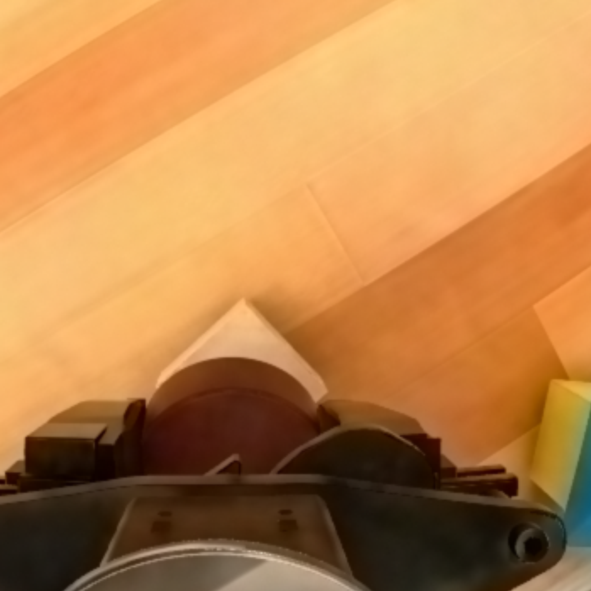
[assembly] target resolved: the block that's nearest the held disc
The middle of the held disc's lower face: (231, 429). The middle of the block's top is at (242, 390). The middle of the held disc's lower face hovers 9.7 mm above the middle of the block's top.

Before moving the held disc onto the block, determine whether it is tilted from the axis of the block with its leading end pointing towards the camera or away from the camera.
towards
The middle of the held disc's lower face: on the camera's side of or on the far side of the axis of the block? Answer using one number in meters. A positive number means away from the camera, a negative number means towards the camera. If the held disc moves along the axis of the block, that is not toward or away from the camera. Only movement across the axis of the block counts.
0.0068
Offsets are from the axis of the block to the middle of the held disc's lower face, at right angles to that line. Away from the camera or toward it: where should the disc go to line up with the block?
Toward it
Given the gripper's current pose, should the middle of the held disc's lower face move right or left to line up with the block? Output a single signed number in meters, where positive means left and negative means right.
-0.0029
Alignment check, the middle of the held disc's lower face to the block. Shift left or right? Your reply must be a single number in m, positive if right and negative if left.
0.0029
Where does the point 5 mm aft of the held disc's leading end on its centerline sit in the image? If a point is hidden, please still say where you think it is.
(231, 442)
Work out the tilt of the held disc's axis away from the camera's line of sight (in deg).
35.8 degrees
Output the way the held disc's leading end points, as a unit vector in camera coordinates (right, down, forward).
[-0.02, -0.33, 0.94]
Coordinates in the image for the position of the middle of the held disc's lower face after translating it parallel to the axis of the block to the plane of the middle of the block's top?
(231, 418)
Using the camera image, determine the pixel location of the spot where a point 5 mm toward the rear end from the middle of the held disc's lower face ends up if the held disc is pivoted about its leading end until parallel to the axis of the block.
(232, 436)
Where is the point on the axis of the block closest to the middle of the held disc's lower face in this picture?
(243, 400)
